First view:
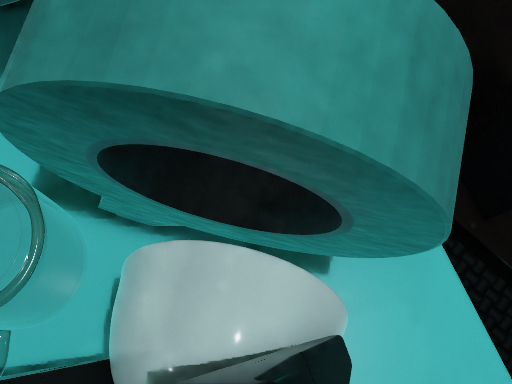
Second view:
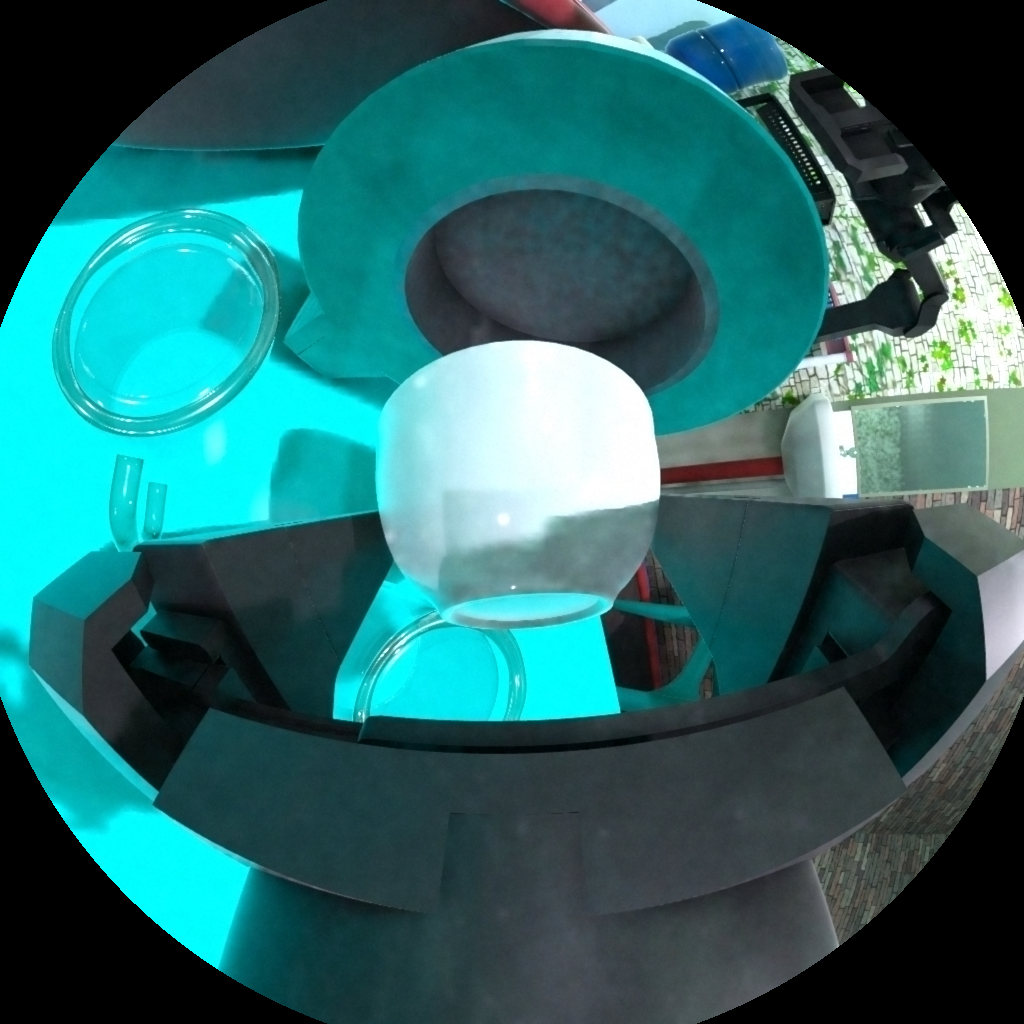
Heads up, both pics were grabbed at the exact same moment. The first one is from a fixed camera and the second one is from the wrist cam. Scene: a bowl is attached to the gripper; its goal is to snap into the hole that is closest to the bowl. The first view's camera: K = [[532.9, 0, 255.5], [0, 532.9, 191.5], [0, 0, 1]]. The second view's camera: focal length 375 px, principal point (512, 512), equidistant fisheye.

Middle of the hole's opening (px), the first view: (219, 196)
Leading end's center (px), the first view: (233, 299)
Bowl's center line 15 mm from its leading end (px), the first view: (223, 339)
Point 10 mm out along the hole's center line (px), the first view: (211, 224)
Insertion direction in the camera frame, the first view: [0.24, -0.93, 0.27]
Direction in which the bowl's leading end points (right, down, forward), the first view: [0.20, -0.80, 0.57]
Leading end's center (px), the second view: (515, 450)
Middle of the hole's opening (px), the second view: (550, 322)
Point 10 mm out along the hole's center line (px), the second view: (546, 348)
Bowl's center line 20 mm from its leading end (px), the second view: (519, 509)
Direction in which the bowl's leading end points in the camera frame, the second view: [-0.05, -0.89, 0.46]
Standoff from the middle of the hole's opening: 31 mm
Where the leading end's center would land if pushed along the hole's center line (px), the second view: (532, 368)
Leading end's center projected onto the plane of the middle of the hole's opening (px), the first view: (253, 219)

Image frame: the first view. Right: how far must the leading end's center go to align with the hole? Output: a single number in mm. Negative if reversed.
-14

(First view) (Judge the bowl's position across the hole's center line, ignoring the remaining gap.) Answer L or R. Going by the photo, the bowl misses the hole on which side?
R

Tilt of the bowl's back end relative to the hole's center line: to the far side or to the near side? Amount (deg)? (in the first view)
19° to the near side

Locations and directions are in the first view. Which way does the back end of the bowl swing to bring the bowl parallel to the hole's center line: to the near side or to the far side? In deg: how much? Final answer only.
19° to the far side

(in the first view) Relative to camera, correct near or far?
Near

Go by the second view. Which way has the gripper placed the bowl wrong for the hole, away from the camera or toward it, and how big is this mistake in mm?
Away from the camera, 24 mm.

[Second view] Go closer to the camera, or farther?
Closer.
